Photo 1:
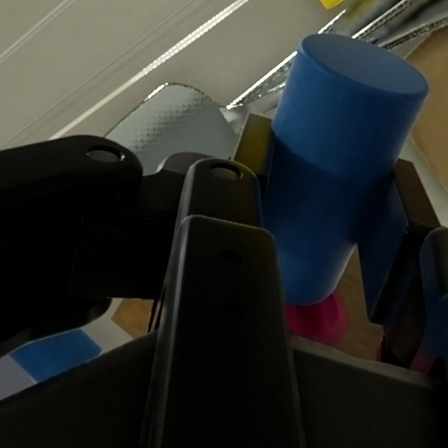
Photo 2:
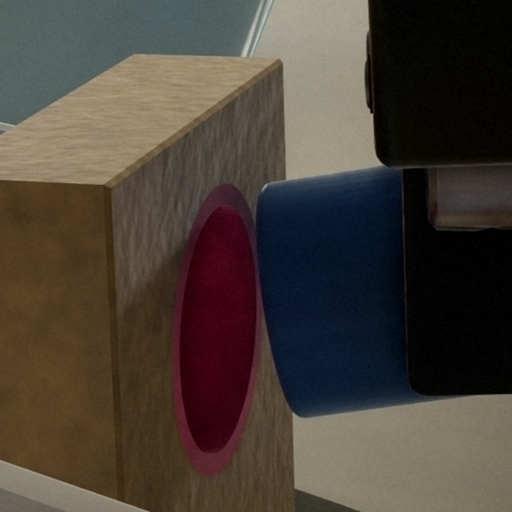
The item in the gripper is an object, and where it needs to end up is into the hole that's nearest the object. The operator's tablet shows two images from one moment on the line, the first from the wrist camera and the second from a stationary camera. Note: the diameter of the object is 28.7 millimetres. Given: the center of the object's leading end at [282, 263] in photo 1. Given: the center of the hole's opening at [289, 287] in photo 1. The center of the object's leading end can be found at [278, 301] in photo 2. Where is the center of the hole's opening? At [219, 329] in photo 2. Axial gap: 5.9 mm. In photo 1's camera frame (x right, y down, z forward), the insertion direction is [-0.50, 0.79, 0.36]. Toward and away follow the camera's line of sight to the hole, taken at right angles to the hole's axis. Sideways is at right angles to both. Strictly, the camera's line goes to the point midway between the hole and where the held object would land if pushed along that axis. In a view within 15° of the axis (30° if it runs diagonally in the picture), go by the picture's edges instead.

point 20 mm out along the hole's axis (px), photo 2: [382, 341]
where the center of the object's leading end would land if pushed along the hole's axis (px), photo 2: [232, 298]
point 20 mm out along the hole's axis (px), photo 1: [331, 232]
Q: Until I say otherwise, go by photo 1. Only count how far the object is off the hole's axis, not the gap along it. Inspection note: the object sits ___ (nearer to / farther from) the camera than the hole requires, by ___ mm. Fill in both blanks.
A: Nearer to, 2 mm
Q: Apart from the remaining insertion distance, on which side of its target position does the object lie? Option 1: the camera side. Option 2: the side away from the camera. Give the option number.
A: 1
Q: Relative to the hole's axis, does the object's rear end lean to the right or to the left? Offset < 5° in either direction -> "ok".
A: left
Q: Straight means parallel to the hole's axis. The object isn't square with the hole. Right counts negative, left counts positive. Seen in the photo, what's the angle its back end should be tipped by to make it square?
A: -10°
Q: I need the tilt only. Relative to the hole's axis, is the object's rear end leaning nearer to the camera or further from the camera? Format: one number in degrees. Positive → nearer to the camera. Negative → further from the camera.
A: 9
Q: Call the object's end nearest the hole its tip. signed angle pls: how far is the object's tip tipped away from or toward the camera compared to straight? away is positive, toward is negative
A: +9°
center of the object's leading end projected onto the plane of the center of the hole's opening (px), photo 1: [270, 279]
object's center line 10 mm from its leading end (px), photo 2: [360, 289]
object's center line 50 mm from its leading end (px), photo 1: [352, 93]
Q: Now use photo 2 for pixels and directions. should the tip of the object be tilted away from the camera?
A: yes
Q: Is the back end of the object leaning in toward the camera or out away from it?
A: away
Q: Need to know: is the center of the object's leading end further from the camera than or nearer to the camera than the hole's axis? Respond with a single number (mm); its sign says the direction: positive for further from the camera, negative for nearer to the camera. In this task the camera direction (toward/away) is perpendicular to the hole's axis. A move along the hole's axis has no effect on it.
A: 4
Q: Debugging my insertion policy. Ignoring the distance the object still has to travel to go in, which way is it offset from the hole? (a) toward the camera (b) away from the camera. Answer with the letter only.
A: b
